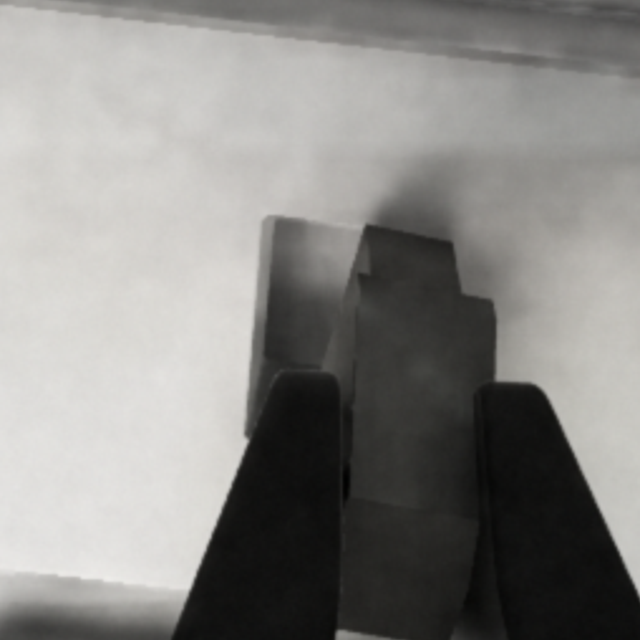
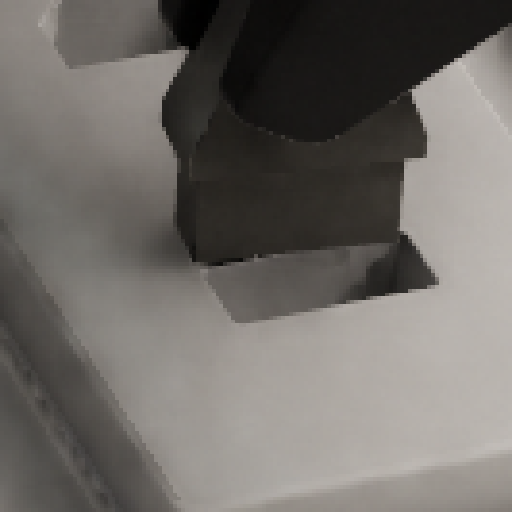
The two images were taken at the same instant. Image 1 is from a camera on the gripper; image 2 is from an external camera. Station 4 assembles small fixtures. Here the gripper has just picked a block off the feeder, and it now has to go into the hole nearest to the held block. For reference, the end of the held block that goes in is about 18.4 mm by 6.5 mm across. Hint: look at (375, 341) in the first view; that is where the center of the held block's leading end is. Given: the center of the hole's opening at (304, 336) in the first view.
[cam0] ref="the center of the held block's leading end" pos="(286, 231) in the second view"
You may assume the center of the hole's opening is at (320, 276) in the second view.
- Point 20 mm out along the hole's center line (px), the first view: (273, 509)
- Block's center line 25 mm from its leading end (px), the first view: (397, 565)
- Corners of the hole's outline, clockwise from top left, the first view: (263, 214), (368, 227), (343, 451), (244, 440)
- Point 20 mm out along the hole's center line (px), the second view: (352, 97)
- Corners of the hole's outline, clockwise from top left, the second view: (200, 268), (403, 229), (440, 284), (236, 324)
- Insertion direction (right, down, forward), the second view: [-0.16, 0.75, 0.64]
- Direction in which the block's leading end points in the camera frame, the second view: [-0.09, 0.82, 0.57]
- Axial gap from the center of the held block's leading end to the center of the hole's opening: 1.1 mm
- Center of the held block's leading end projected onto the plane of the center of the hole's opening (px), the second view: (285, 240)
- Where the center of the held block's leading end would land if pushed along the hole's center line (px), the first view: (376, 333)

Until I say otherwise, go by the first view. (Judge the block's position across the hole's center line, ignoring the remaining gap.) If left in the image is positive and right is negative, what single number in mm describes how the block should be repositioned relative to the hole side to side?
+5.2 mm

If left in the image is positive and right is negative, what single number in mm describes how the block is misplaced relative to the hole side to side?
-5.2 mm

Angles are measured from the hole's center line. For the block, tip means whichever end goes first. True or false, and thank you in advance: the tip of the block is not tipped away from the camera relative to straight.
False

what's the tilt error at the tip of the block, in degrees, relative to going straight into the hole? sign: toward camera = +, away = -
-2°

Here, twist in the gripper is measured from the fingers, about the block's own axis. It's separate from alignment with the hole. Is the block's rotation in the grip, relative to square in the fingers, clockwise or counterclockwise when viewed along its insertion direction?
Clockwise

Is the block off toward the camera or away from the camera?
toward the camera

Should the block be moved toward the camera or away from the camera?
away from the camera

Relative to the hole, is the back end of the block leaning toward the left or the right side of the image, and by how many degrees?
Toward the right side, 7 degrees

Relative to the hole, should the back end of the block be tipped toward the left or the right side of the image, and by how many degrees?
Toward the left side, 7 degrees

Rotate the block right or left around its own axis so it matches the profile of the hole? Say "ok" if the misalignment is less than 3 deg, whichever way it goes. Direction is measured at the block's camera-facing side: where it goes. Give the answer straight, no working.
Left

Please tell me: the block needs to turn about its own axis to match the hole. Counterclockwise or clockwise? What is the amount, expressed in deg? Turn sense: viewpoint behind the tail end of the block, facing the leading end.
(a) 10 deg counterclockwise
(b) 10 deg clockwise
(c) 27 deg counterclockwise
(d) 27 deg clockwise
a

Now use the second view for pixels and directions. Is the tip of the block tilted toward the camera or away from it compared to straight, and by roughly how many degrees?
Toward the camera, 5°

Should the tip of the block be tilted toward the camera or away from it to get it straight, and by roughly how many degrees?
Away from the camera, 5°
